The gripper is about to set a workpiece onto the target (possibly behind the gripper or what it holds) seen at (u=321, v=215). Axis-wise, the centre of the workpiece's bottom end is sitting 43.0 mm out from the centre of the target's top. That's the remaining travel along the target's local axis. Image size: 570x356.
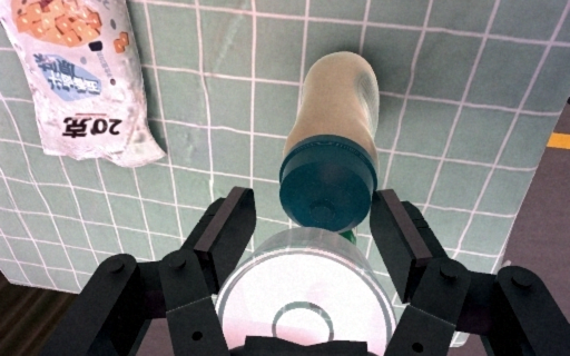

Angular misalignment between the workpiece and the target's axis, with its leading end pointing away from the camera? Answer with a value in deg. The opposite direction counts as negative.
25
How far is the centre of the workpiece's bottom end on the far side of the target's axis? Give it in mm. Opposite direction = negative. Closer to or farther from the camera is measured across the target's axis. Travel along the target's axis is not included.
-1.6
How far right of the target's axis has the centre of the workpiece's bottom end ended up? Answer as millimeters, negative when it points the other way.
-0.4
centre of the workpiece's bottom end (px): [308, 290]
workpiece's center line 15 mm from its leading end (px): [305, 313]
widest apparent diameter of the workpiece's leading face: 136 px
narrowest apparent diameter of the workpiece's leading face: 123 px
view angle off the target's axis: 41°
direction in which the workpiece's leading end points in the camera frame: [0.13, -0.19, 0.97]
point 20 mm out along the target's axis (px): [316, 247]
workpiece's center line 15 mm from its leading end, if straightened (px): [302, 328]
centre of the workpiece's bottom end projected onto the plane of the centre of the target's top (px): [321, 212]
